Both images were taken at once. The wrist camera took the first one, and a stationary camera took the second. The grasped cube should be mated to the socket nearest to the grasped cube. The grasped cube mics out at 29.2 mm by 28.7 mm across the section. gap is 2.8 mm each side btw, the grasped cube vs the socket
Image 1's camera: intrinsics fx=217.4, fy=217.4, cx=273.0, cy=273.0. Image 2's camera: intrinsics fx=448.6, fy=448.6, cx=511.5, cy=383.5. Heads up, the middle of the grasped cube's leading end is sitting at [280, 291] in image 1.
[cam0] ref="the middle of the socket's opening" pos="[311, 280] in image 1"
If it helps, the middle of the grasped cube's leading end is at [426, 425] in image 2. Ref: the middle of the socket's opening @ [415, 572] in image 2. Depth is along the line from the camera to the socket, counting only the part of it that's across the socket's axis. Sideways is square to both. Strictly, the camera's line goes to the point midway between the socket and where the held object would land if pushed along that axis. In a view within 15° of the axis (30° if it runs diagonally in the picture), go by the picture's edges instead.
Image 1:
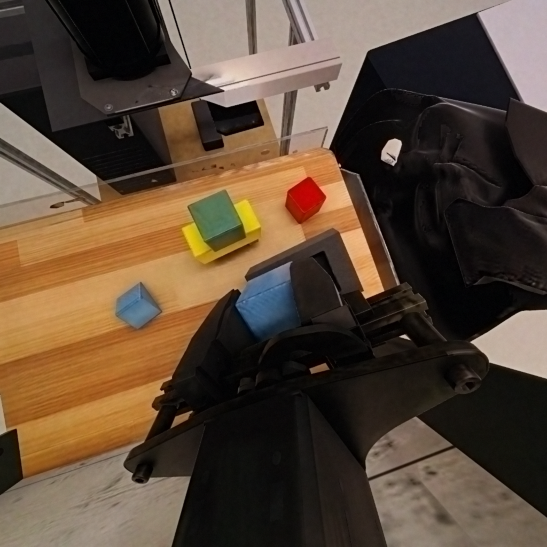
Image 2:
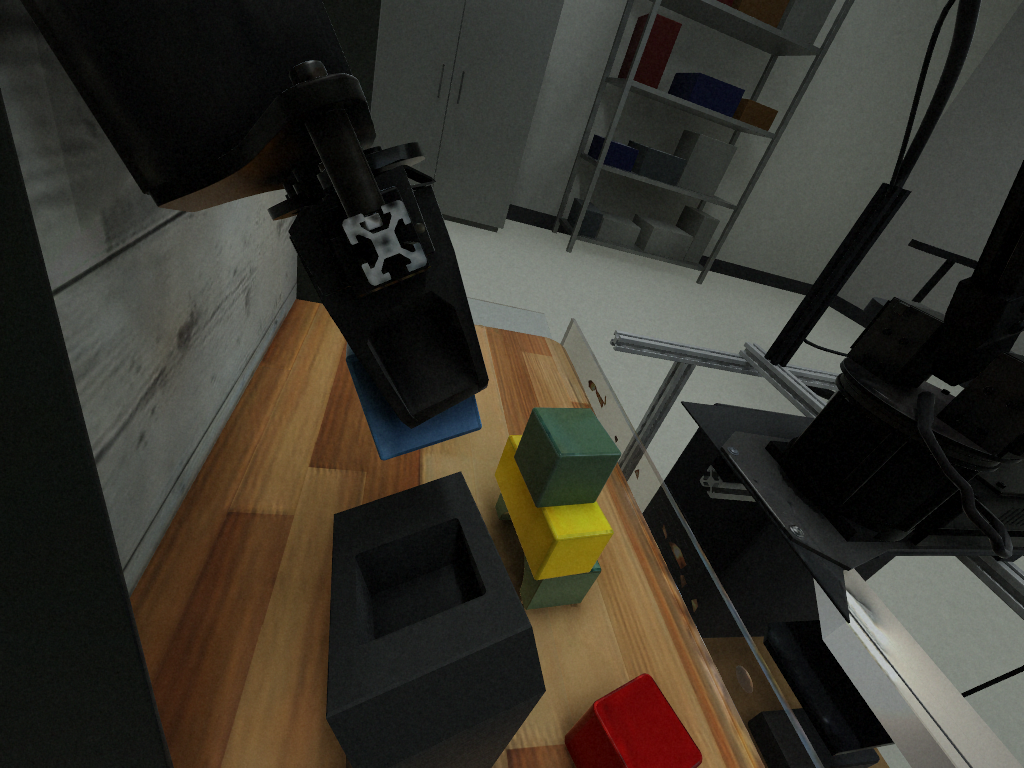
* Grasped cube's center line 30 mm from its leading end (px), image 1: [276, 318]
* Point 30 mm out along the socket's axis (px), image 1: [315, 297]
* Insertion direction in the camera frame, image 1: [0.08, -0.31, 0.95]
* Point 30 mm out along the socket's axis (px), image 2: [387, 489]
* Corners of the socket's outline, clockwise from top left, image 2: [355, 554], [458, 516], [487, 593], [357, 647]
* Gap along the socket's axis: 36.7 mm
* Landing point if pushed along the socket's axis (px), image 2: [452, 520]
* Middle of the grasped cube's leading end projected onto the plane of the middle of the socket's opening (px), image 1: [282, 272]

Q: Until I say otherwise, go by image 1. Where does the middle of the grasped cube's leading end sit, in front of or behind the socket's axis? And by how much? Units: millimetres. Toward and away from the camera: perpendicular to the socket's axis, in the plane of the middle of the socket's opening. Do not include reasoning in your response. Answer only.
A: In front, 8.1 mm

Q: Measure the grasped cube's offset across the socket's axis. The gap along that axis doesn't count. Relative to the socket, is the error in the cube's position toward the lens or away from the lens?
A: Toward the lens

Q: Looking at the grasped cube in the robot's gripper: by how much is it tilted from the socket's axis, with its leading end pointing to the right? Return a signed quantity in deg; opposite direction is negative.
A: 1

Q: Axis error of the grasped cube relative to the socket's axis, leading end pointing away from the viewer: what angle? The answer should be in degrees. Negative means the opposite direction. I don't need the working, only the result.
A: -1

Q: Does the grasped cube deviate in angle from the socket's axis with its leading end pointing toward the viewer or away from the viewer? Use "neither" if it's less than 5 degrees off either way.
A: neither

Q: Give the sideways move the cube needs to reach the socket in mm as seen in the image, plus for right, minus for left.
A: +20.6 mm

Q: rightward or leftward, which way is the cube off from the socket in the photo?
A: leftward
